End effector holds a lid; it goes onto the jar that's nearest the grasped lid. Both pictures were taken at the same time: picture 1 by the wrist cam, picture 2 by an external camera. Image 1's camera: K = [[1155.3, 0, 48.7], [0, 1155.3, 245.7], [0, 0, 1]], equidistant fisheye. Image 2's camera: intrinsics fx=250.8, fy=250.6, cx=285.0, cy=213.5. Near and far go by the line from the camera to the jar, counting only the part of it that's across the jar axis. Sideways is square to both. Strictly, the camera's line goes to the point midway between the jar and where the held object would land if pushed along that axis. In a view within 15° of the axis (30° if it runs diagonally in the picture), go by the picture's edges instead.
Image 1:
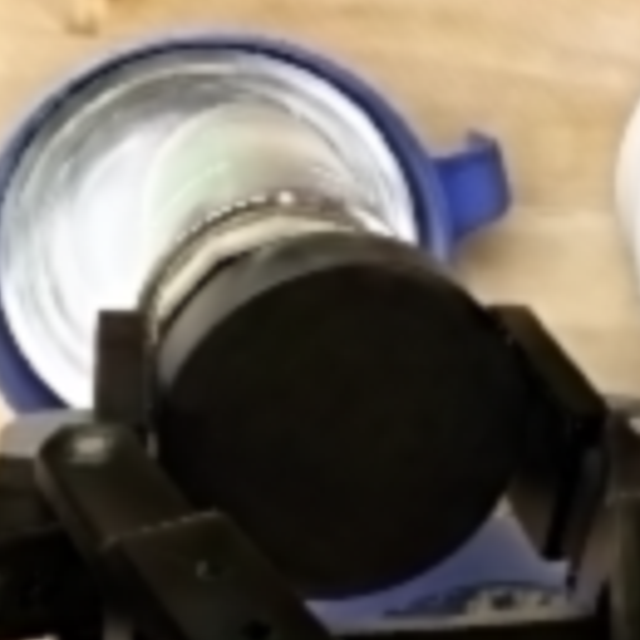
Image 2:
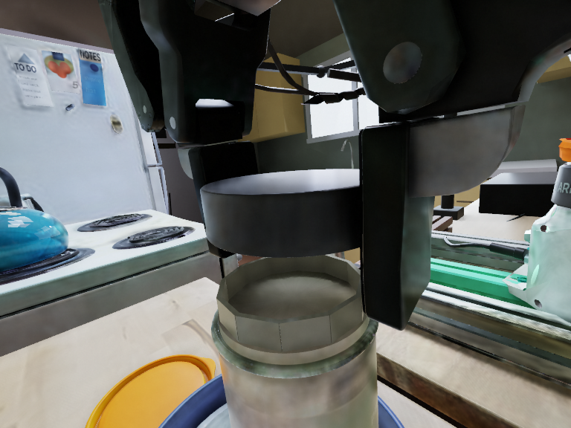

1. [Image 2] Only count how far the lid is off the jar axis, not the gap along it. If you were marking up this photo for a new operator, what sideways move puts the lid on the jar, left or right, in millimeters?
Left, 3.6 mm
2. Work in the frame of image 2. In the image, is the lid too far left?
No
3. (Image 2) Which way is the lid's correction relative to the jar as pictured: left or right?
Left
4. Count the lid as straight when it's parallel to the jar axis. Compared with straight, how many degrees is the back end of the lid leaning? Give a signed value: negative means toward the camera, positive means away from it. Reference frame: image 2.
-3°
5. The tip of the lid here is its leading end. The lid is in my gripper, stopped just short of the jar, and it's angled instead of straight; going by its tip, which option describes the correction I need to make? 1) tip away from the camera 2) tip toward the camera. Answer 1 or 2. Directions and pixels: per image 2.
2
